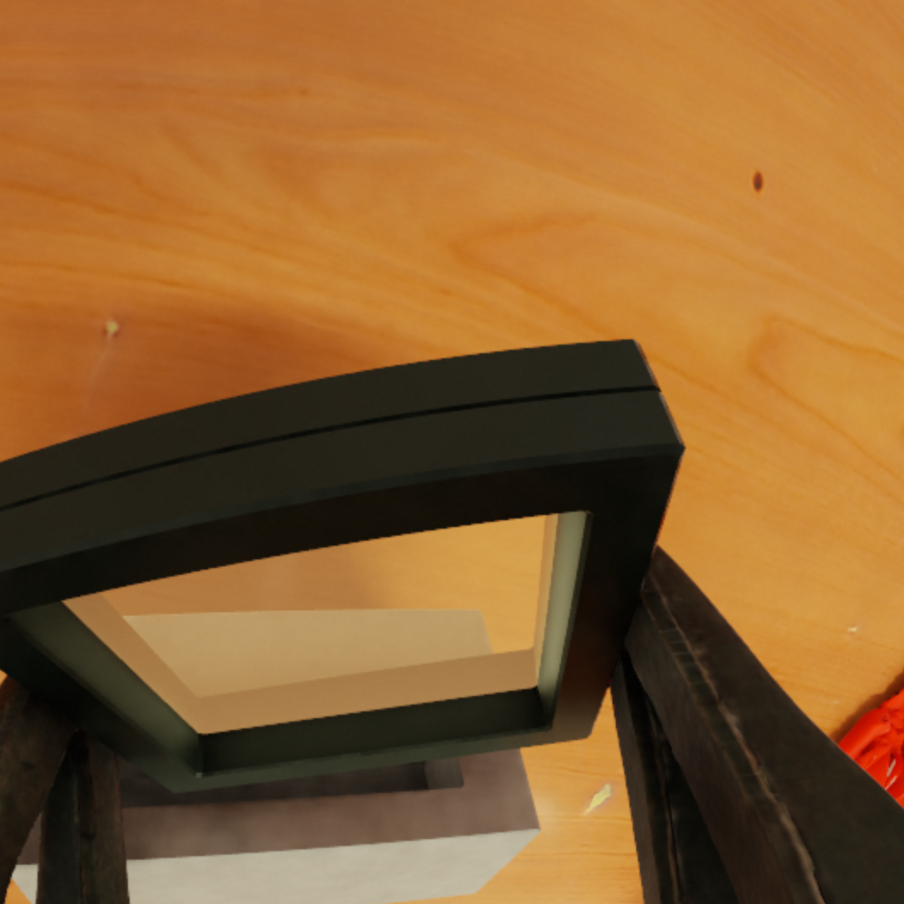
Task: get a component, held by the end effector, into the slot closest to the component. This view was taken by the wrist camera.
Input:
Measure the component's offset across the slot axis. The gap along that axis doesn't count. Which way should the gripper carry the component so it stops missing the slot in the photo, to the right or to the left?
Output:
It should carry it to the left.

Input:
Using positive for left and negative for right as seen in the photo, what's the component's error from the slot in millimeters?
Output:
-14.9 mm

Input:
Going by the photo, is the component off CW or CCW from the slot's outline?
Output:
It's off 4° CW.

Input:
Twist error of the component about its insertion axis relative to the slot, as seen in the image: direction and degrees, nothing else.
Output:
clockwise 4°

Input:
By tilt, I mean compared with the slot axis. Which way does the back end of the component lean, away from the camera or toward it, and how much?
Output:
Toward the camera, 14 degrees.

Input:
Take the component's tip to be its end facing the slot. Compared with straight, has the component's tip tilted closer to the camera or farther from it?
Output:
Farther from the camera.

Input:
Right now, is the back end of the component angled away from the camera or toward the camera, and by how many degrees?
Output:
Toward the camera, 14 degrees

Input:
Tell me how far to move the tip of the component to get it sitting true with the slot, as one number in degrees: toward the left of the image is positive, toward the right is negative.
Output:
17°

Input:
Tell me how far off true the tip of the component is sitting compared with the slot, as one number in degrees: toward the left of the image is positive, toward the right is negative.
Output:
-17°

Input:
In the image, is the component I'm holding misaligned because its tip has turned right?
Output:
Yes
